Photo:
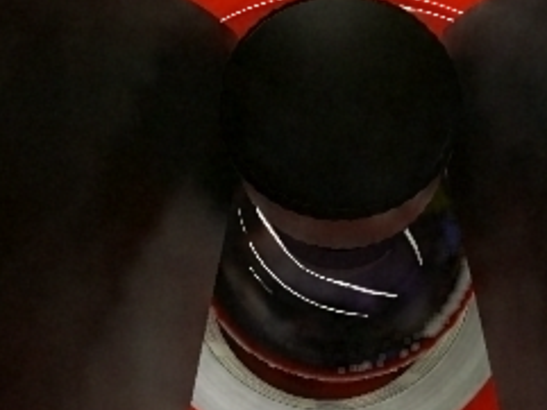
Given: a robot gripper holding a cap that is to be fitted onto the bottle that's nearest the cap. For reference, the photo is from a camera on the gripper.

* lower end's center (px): (341, 148)
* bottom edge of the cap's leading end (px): (342, 251)
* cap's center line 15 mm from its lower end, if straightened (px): (342, 112)
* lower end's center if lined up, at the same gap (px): (341, 168)
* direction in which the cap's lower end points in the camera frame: [0.04, 0.39, 0.92]
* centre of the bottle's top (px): (339, 199)
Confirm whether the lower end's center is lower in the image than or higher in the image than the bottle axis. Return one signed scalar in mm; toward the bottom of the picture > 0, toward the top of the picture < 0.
-2.8
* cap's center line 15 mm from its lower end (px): (341, 111)
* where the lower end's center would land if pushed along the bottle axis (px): (339, 181)
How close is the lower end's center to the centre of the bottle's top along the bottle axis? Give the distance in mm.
Can't tell exactly when looking along the axis: about 9 to 21 mm. A look from the side would settle it.
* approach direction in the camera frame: [0.03, 0.39, 0.92]
